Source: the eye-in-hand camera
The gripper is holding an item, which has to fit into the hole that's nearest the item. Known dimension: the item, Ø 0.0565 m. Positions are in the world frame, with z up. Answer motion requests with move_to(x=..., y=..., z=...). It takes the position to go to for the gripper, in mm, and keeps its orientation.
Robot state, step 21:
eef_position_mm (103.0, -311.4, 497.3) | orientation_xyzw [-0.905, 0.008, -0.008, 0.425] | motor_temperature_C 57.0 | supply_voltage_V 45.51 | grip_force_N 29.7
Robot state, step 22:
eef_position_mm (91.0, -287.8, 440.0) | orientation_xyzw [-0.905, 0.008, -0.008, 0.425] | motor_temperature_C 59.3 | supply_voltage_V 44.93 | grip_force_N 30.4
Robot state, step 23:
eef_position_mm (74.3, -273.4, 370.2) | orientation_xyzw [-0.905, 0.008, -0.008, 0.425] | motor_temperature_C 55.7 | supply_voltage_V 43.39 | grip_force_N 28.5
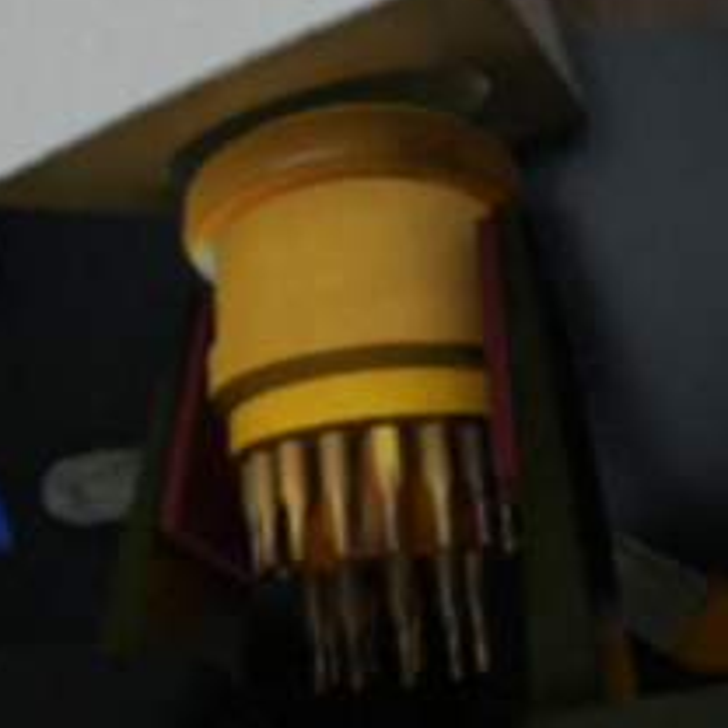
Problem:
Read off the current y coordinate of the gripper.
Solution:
-273.4
